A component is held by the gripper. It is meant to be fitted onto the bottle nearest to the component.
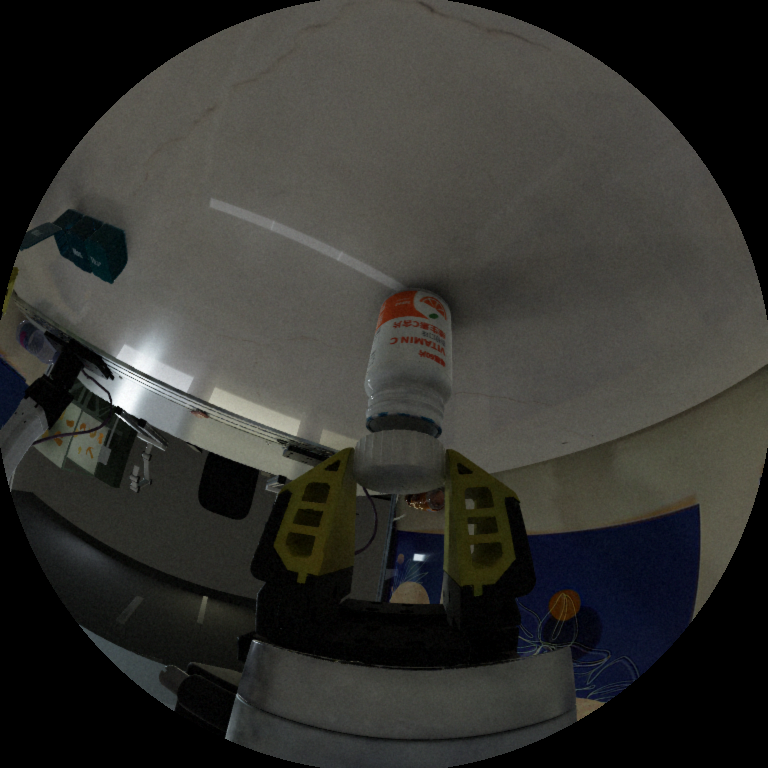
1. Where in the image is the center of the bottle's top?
[403, 430]
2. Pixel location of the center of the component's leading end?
[400, 451]
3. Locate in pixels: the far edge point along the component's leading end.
[398, 468]
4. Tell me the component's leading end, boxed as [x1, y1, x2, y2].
[355, 429, 444, 468]
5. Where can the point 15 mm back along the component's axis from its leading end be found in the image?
[398, 481]
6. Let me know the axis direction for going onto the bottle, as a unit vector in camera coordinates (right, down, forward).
[0.14, -0.85, 0.51]
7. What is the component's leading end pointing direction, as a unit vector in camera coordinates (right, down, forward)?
[0.06, -0.76, 0.64]
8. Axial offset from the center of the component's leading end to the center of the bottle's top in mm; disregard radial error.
8 mm
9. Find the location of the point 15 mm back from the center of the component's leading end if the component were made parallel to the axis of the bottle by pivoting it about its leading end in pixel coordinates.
[396, 482]
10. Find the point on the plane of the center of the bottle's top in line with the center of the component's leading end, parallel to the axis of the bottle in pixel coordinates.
[402, 435]
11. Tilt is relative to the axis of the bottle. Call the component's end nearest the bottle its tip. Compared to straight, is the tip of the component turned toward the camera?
No
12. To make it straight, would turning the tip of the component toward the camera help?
Yes
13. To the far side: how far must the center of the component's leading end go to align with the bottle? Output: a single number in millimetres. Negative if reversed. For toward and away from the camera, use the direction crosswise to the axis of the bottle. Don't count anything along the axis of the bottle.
-6
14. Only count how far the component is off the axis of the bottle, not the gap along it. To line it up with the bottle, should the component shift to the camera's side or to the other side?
the camera's side
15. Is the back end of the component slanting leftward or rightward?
It slants rightward.
